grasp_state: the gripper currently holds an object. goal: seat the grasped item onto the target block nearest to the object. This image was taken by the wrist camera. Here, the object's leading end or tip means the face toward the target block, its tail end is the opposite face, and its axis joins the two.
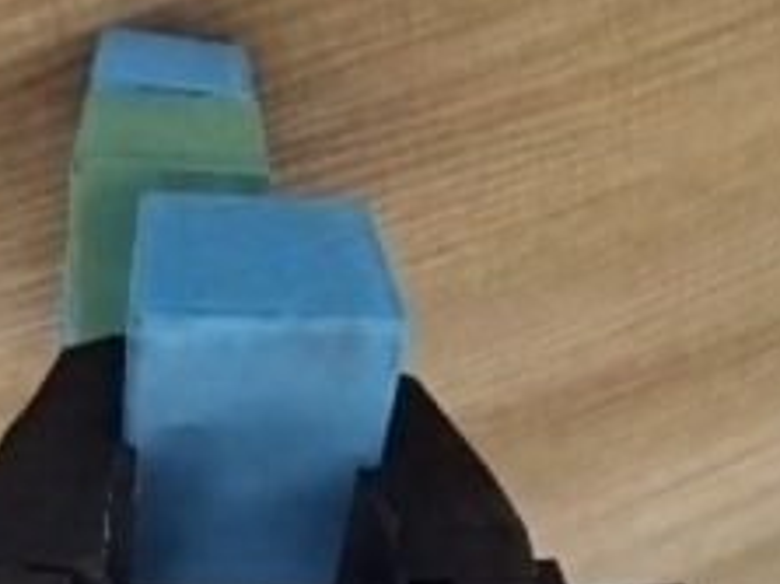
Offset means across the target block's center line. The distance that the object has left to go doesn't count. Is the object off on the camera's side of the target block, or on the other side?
the camera's side

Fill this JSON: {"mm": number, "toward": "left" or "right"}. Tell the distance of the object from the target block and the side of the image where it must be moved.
{"mm": 12, "toward": "left"}

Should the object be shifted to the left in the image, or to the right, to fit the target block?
It should be shifted to the left.

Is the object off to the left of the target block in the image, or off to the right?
It's off to the right.
